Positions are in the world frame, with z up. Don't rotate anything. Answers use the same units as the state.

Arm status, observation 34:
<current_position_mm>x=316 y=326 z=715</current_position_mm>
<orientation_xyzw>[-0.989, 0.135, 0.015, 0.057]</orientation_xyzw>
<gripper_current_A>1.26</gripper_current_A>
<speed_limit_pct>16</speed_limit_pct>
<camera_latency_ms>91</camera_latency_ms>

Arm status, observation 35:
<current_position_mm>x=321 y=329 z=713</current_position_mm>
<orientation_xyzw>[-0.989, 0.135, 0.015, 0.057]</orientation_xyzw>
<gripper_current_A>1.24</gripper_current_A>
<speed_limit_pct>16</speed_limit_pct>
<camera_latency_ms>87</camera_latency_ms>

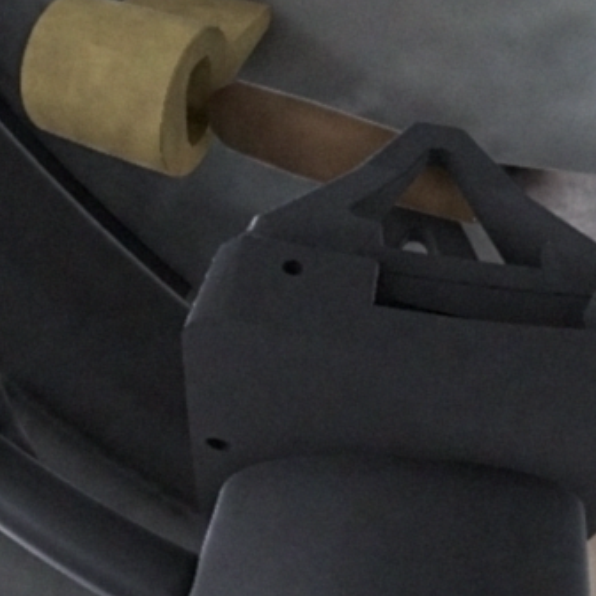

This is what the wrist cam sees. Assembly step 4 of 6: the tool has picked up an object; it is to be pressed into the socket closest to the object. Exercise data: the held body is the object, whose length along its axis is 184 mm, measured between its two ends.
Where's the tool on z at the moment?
713
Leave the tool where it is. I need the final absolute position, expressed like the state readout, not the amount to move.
x=321 y=329 z=713
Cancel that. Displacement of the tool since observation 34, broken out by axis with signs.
x=5 y=3 z=-2
